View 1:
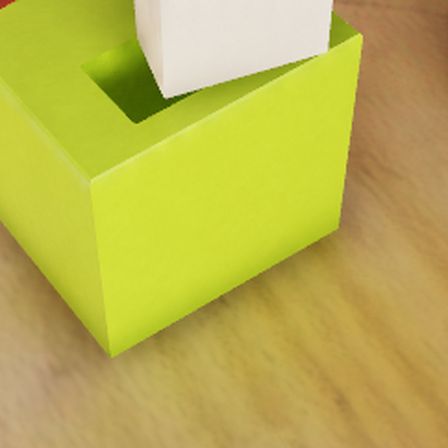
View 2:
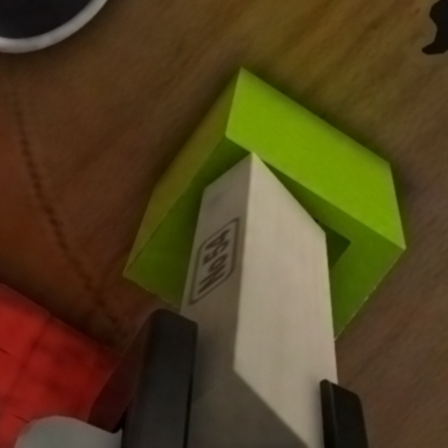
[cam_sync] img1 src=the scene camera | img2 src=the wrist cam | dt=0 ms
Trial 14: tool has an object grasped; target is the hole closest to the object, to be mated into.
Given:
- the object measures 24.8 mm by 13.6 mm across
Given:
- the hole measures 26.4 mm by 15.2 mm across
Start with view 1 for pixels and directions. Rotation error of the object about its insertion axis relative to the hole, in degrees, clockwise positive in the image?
+17
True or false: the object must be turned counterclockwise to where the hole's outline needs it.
True
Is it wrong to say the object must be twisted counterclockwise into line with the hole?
No
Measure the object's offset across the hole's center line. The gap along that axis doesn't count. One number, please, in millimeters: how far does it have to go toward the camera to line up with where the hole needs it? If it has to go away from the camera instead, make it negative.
+1.1 mm
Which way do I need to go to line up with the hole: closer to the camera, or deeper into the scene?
Closer to the camera.
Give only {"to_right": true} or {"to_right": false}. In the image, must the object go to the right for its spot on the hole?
{"to_right": false}
